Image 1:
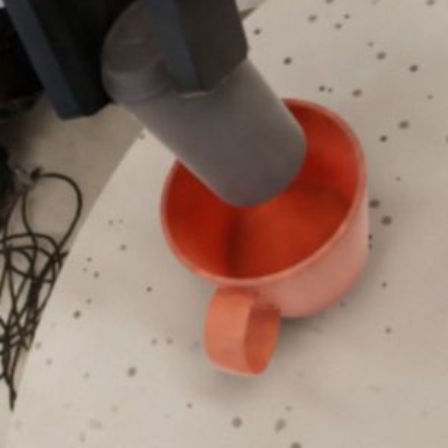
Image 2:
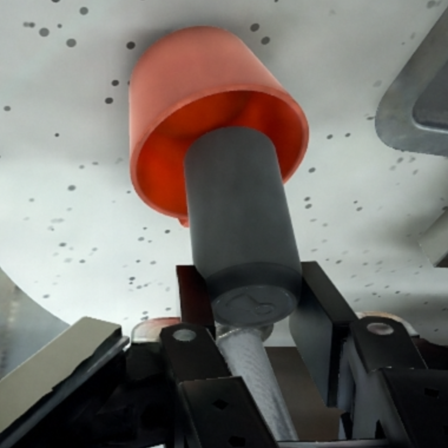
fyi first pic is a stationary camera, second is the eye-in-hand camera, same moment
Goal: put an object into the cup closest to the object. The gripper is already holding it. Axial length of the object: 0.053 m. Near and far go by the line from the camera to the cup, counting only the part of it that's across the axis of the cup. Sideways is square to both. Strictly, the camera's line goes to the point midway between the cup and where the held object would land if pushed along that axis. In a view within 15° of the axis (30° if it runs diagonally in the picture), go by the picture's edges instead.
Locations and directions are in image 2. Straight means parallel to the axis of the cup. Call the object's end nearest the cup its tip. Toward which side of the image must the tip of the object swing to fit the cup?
Left
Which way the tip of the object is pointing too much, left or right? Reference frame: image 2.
It points too much to the right.
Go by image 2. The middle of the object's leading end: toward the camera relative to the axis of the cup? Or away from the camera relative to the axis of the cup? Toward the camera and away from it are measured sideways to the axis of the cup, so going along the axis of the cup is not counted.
Toward
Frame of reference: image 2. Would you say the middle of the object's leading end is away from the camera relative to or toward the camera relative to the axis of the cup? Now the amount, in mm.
Toward, 4.3 mm
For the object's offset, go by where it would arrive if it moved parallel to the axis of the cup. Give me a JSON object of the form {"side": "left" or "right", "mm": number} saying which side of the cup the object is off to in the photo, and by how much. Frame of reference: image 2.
{"side": "right", "mm": 2.8}
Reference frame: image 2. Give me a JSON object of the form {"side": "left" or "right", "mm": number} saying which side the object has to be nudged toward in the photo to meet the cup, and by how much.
{"side": "left", "mm": 2.8}
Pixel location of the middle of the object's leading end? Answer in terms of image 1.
(260, 163)
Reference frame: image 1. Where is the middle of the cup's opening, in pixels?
(256, 186)
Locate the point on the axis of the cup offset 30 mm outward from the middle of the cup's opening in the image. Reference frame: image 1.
(214, 119)
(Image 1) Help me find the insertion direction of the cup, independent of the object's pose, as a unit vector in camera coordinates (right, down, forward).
[0.40, 0.41, 0.82]
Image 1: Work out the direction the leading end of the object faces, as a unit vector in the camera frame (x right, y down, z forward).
[0.54, 0.39, 0.75]
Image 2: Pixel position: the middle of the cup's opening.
(220, 160)
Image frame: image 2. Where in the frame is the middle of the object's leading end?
(228, 155)
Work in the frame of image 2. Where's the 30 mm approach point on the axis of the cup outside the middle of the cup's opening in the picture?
(247, 233)
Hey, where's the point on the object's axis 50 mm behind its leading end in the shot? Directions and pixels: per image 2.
(250, 296)
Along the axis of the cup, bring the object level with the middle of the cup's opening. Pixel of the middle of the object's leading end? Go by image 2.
(225, 148)
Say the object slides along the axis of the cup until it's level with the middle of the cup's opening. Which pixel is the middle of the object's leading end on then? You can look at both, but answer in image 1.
(264, 170)
